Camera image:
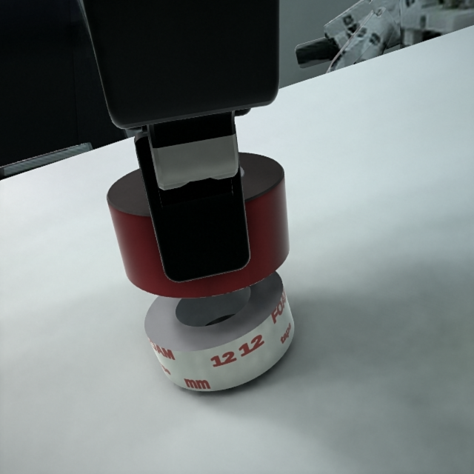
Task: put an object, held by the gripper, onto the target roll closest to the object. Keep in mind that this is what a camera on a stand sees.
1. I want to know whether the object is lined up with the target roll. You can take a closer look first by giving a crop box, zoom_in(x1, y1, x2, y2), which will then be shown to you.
zoom_in(90, 160, 340, 410)
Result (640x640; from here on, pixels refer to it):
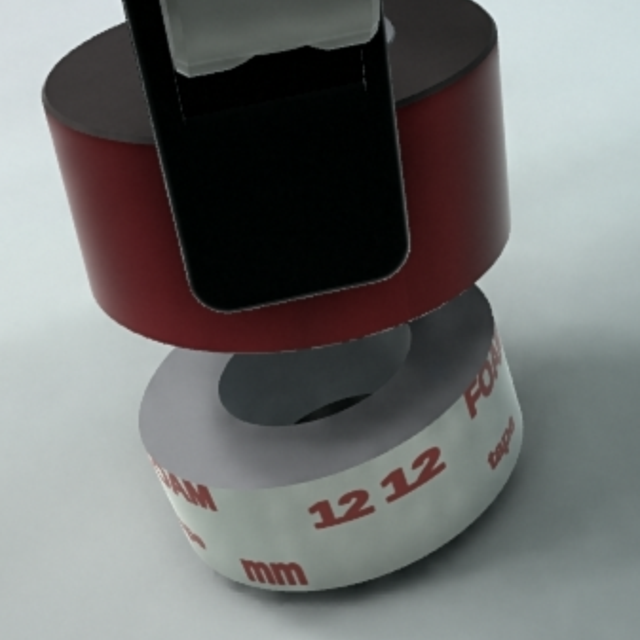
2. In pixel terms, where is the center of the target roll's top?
(314, 359)
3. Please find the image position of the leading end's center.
(301, 235)
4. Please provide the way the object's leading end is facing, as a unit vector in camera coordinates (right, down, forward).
[0.11, 0.89, 0.44]
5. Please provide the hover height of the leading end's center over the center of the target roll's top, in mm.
13 mm
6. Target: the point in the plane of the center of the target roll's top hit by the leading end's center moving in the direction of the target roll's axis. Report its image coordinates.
(331, 317)
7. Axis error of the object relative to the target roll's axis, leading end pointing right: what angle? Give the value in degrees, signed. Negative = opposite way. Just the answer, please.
-9
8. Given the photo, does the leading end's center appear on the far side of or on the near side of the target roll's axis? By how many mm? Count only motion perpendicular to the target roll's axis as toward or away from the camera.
Far side, 8 mm
